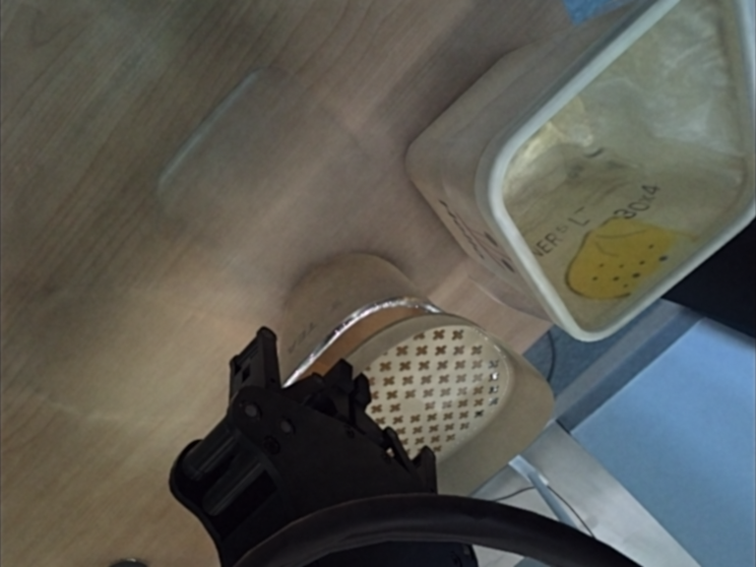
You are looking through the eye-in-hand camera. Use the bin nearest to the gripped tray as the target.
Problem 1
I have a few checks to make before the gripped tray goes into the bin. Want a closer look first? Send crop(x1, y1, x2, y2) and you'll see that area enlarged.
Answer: crop(280, 140, 680, 540)
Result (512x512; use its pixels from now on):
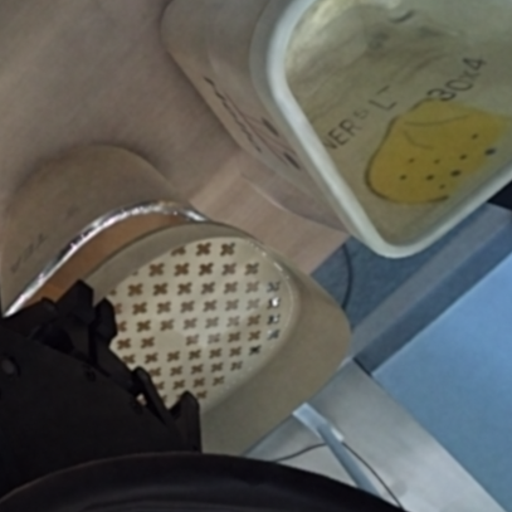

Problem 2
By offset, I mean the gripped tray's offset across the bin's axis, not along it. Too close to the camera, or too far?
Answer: Too close.

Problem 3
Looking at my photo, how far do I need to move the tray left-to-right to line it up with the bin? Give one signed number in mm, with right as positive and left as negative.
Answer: -13.1 mm

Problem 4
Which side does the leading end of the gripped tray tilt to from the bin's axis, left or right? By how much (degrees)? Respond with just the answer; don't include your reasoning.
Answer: Right, 2 degrees

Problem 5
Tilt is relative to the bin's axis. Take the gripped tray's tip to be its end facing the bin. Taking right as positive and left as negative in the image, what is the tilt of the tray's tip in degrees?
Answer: 2°

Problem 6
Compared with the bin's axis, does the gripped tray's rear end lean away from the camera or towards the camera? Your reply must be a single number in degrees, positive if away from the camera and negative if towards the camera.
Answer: 5

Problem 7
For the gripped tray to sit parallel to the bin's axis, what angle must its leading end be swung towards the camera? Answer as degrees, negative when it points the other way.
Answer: -5
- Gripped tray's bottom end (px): [169, 338]
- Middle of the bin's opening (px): [142, 344]
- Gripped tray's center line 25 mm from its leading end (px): [188, 385]
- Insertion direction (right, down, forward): [-0.26, -0.39, 0.88]
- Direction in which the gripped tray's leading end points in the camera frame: [-0.24, -0.47, 0.85]
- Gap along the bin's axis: 19.5 mm
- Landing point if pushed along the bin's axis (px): [155, 311]
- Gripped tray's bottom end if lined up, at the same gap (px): [154, 374]
